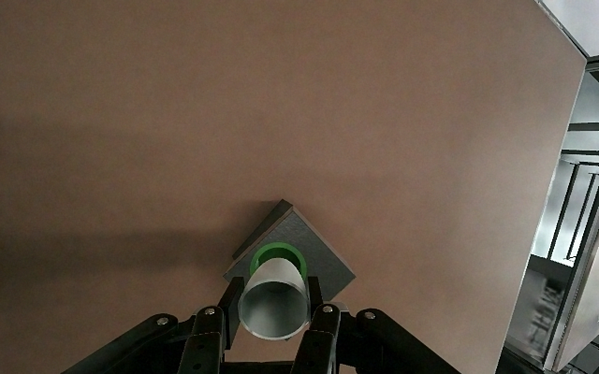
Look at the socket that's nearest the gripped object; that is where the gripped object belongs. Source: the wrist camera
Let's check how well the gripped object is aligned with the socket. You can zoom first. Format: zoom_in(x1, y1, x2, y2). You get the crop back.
zoom_in(220, 200, 350, 330)
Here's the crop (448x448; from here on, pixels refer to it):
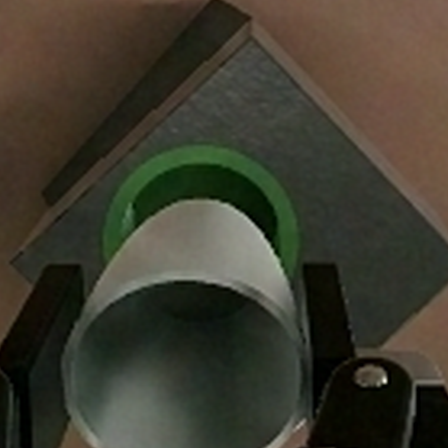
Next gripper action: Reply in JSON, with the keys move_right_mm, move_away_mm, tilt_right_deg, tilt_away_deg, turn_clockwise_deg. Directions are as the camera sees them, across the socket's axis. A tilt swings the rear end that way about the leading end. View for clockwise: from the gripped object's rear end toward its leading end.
{"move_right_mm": -0.4, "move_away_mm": 12.1, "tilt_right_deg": -2, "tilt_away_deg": -12, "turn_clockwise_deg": 0}
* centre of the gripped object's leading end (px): [200, 253]
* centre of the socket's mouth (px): [201, 242]
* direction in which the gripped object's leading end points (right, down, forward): [-0.02, -0.24, 0.97]
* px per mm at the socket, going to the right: 3.8
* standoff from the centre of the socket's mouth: 36.5 mm
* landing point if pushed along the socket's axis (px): [210, 196]
